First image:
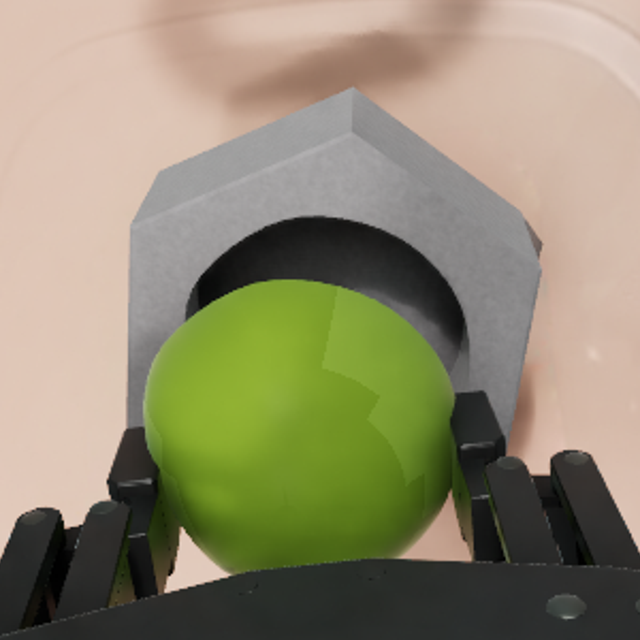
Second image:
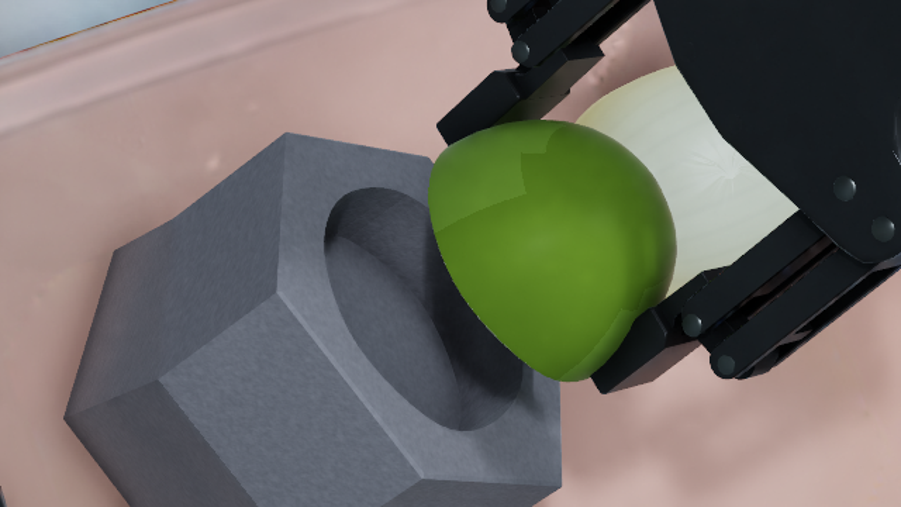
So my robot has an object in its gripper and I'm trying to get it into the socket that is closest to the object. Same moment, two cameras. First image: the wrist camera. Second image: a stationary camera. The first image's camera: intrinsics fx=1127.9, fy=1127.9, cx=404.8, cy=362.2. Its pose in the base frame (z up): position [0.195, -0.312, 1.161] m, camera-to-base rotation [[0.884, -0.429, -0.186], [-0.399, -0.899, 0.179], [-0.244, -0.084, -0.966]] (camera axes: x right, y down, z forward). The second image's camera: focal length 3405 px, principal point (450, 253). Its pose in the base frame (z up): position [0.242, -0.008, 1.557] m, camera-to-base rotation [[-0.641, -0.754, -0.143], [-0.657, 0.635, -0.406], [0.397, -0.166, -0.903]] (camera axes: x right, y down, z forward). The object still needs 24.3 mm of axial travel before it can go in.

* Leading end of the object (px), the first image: (303, 428)
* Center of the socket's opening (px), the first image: (327, 355)
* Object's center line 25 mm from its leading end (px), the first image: (295, 507)
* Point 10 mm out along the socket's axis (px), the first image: (326, 380)
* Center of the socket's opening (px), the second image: (427, 308)
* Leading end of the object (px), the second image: (529, 261)
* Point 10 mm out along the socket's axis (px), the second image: (463, 282)
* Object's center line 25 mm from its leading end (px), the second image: (623, 194)
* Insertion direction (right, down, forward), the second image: [-0.70, 0.50, 0.50]
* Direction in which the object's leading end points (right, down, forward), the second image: [-0.69, 0.50, 0.52]
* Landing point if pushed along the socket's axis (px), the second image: (439, 323)
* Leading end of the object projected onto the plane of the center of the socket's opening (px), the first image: (309, 364)

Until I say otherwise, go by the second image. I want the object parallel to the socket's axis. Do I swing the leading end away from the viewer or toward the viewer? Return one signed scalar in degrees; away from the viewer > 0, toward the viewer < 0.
-1

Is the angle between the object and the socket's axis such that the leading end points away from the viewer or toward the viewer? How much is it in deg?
Away, 1 degree

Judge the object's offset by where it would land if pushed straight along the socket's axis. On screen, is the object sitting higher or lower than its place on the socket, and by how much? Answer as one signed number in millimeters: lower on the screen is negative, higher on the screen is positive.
-3.9 mm

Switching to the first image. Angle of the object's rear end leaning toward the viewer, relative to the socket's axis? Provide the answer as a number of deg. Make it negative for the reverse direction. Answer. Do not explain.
+1
